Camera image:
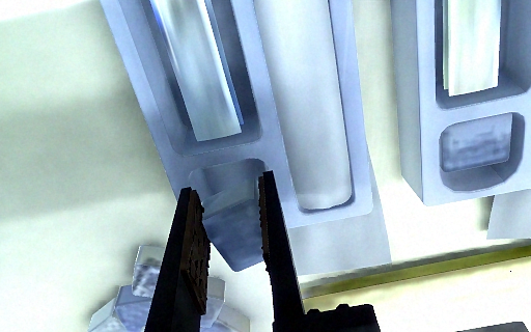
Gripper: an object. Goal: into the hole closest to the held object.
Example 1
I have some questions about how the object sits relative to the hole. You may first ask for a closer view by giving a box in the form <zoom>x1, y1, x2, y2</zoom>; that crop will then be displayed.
<zoom>160, 120, 340, 300</zoom>
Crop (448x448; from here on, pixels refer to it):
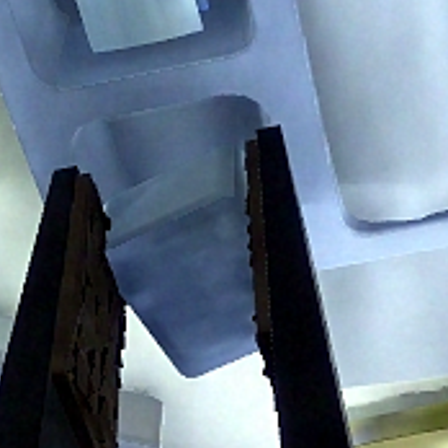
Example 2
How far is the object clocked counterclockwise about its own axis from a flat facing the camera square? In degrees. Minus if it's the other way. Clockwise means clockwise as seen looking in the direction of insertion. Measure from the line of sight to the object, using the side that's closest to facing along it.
30
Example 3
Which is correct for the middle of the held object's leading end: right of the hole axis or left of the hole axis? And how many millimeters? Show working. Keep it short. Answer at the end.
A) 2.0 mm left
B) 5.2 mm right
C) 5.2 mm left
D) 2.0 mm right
Leading end at [210, 232], hole at [183, 187]
Gap along the axis ≈ 13.7 mm
Pushed straight in, it lands at [210, 187]
Its miss has a component of 27.2 px right
Scale that way ≈ 5.27 px/mm
Offset = 27.2 / 5.27 = 5.2 mm
Answer: B
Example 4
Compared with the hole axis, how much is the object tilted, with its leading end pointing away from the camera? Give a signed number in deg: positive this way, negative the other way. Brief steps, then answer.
If it were straight, the object would be seen about 38° from end-on
It's seen about 35° from end-on
Its back end leans 38 - 35 = 3° towards the camera, so its leading end points away from the camera
Answer: 3
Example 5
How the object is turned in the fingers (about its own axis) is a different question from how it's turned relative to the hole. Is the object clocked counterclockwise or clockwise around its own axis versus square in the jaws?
counterclockwise
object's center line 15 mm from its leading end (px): [209, 284]
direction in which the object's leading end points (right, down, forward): [-0.03, -0.49, 0.87]
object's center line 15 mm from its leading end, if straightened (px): [210, 288]
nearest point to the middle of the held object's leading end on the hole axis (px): [181, 232]
